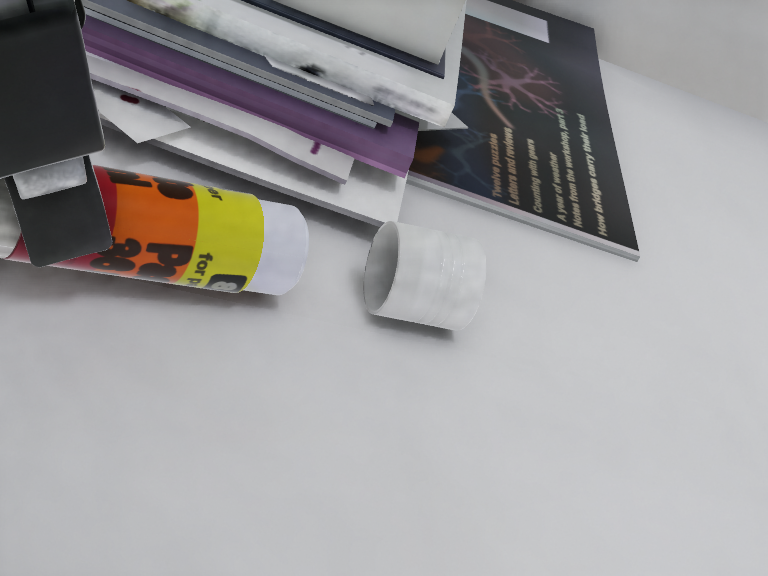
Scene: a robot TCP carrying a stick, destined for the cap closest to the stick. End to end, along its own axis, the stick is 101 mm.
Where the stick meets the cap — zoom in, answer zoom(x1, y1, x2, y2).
zoom(0, 60, 440, 500)
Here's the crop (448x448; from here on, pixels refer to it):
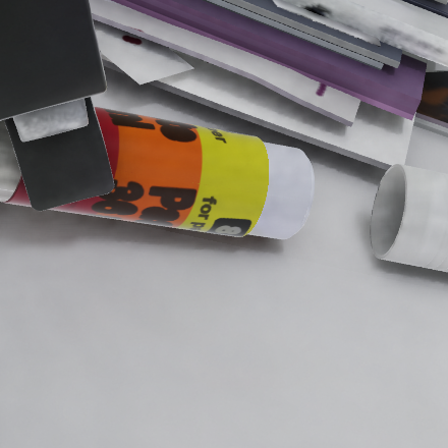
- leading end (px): (295,194)
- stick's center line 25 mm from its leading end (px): (217,181)
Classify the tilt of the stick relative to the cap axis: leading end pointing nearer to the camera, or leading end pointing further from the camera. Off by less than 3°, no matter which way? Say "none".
further
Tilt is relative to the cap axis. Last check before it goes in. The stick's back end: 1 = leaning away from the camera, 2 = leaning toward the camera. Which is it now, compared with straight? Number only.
2
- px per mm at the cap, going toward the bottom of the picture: 3.4
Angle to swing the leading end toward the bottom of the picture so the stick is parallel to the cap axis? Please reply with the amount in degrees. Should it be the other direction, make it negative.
1.7
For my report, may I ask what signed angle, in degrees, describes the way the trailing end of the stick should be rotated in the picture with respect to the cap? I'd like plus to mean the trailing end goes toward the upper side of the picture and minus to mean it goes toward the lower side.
+1.7°
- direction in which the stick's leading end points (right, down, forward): [0.85, 0.13, 0.50]
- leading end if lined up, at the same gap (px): (294,192)
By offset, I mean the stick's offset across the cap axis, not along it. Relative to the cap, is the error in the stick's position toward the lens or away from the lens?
Toward the lens
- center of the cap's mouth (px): (387,211)
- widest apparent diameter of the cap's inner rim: 90 px
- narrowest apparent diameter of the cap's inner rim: 30 px
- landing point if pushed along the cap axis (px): (389,213)
